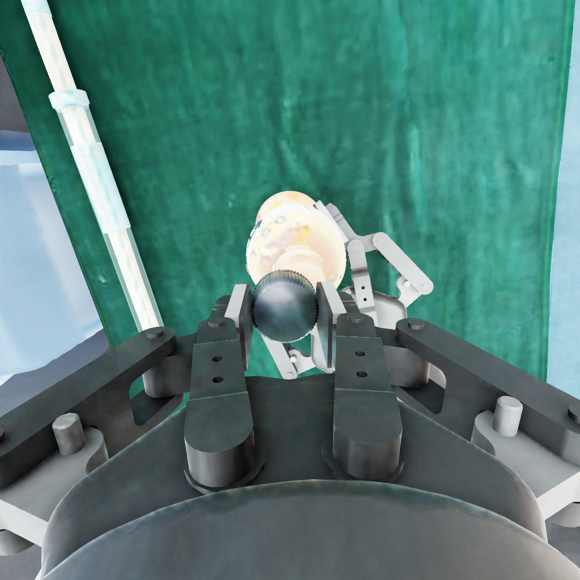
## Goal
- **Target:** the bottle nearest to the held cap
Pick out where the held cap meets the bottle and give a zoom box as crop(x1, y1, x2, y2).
crop(220, 230, 350, 360)
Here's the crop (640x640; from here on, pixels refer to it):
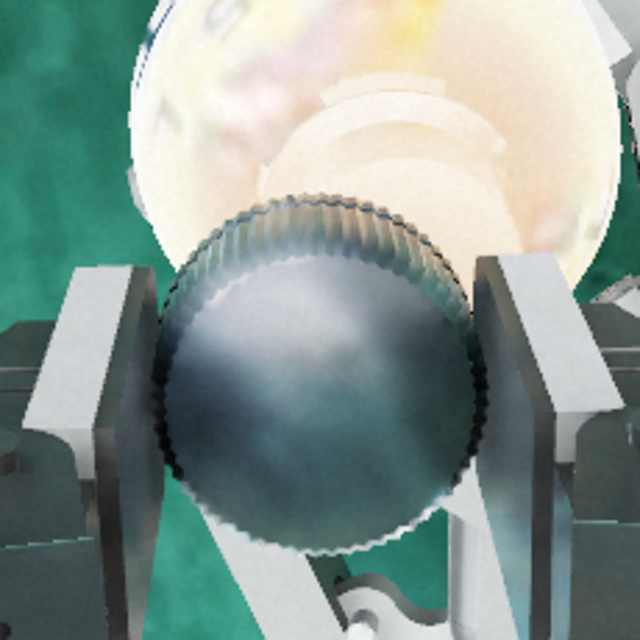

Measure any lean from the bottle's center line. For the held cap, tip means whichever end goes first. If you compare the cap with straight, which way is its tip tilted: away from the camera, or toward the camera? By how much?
Away from the camera, 4 degrees

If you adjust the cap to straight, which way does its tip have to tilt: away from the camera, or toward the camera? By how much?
Toward the camera, 4 degrees
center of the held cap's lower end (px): (316, 347)
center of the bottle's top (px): (405, 273)
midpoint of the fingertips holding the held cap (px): (317, 388)
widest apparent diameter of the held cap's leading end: 318 px
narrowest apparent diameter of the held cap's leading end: 302 px
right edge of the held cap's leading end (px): (474, 326)
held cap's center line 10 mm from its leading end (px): (318, 380)
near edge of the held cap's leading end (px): (295, 192)
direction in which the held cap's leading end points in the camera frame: [-0.04, -0.27, 0.96]
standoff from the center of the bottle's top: 18.3 mm
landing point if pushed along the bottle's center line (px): (312, 283)
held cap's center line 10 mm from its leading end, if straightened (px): (318, 387)
